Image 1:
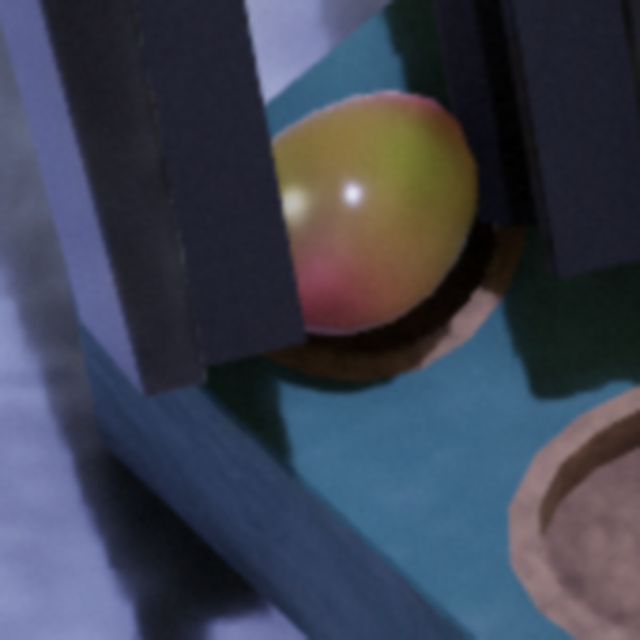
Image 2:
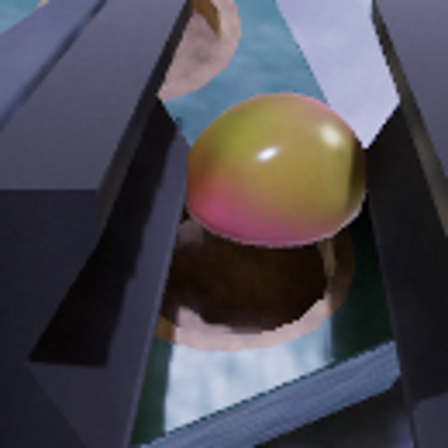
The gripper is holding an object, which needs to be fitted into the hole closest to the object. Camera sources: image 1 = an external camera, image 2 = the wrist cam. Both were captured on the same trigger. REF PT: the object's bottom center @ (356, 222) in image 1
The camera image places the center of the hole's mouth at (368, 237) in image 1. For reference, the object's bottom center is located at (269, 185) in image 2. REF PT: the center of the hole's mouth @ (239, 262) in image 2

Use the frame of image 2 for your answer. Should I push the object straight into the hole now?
No. Swing the object's back end 8° to the left and 5° nearer to the camera, pivoting on its bottom. Shift the object 1.1 mm to the left and 5.1 mm nearer to the camera. Then push it straight in.
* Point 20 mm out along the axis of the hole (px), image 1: (359, 97)
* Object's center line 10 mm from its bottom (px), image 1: (334, 164)
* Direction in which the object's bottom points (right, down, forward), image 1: [0.29, 0.46, 0.84]
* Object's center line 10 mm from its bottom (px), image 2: (296, 139)
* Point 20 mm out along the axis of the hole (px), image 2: (256, 190)
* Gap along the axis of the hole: 11.0 mm
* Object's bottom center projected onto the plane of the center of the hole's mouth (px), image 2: (259, 224)
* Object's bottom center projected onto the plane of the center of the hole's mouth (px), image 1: (362, 295)
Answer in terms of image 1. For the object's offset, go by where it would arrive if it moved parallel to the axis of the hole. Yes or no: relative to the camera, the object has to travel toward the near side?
No
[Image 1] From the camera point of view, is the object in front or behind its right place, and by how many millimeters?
In front, 5.2 mm
